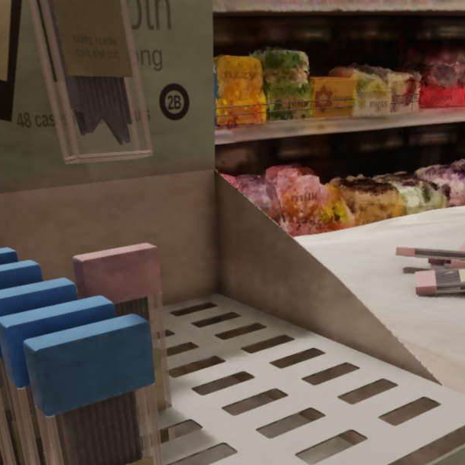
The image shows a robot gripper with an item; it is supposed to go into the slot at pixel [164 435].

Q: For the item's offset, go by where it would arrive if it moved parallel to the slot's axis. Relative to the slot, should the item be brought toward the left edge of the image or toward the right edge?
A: It should be brought toward the right edge.
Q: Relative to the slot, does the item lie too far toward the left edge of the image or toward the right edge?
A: It lies too far toward the left edge.
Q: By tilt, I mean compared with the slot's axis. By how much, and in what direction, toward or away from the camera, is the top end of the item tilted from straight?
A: 11° away from the camera
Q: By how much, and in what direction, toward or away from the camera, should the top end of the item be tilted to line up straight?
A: 11° toward the camera
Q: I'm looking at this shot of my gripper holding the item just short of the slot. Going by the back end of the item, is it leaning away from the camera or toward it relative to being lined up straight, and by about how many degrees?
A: Away from the camera, 11°
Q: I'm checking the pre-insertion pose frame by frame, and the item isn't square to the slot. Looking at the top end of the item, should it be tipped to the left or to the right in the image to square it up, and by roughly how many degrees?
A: To the right, about 5°
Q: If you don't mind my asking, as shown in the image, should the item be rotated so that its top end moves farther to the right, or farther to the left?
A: Its top end should move 5° farther to the right.
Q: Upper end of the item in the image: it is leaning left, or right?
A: left
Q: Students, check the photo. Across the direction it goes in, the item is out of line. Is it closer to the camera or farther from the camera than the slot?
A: Farther
